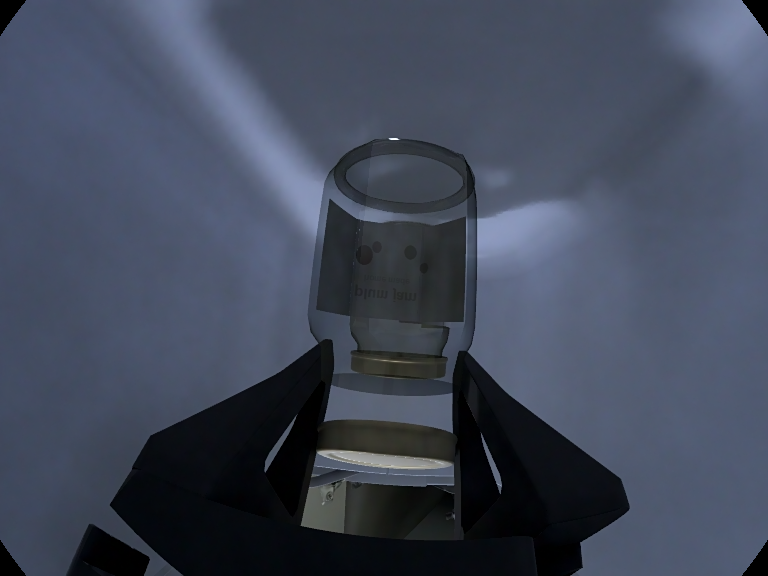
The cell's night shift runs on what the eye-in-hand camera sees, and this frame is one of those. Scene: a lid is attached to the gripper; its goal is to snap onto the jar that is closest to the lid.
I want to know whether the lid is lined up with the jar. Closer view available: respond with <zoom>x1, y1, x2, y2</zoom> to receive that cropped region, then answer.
<zoom>230, 280, 510, 560</zoom>
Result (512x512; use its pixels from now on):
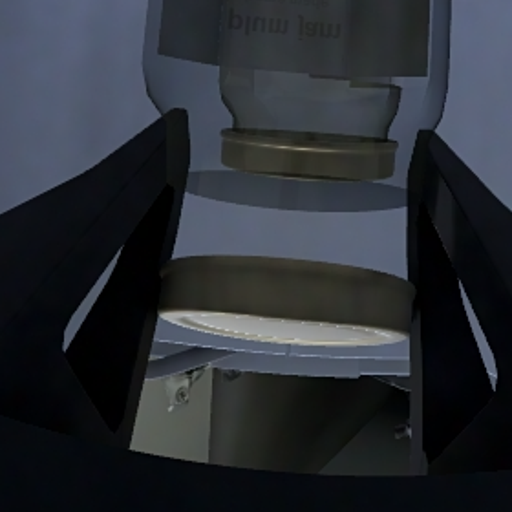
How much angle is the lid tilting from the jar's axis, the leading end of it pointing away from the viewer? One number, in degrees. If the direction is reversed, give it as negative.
28.3
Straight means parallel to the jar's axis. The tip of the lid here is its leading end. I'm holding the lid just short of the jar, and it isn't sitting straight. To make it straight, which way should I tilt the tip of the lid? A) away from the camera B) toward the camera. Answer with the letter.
B
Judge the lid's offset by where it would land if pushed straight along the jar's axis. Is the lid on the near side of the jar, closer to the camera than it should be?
No
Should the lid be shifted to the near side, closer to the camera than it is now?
Yes
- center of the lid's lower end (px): (287, 285)
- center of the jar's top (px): (293, 187)
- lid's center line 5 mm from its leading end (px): (285, 310)
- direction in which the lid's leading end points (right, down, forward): [0.09, -0.79, 0.60]
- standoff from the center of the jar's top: 21.2 mm
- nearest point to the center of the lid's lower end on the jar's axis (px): (283, 310)
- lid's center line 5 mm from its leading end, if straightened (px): (285, 309)
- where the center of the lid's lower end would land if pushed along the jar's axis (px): (296, 177)
